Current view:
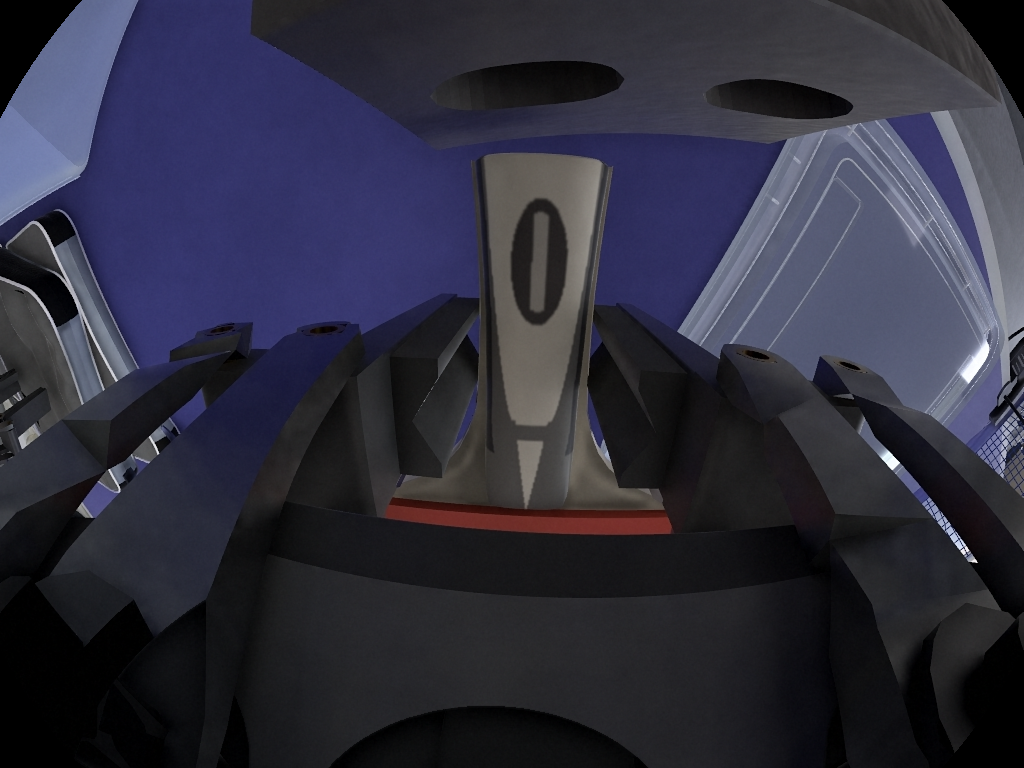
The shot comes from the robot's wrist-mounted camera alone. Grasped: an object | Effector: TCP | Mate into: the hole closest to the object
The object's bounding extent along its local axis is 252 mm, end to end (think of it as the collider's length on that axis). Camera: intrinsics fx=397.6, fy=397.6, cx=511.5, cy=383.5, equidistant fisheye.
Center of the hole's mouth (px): (527, 87)
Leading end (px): (542, 162)
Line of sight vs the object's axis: 79 degrees
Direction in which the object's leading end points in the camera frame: [0.03, -0.93, -0.36]
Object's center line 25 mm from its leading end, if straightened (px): (551, 257)
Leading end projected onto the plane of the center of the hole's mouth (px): (536, 111)
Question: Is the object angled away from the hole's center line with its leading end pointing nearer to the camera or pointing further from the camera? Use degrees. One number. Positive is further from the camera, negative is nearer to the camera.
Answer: 2
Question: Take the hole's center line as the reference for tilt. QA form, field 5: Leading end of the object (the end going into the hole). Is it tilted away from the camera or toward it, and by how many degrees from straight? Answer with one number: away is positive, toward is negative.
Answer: 2°
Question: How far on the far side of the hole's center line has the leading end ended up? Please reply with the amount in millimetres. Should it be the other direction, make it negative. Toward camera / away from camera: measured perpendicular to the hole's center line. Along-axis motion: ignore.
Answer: 19.8
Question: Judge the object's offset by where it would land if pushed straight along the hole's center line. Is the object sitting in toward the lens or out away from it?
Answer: out
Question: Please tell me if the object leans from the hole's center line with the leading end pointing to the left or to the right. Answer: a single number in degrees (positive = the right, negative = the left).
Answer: 8
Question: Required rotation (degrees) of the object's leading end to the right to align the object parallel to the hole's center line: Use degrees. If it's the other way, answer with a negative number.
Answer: -8
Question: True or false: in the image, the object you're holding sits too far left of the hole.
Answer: False
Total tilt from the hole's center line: 8 degrees
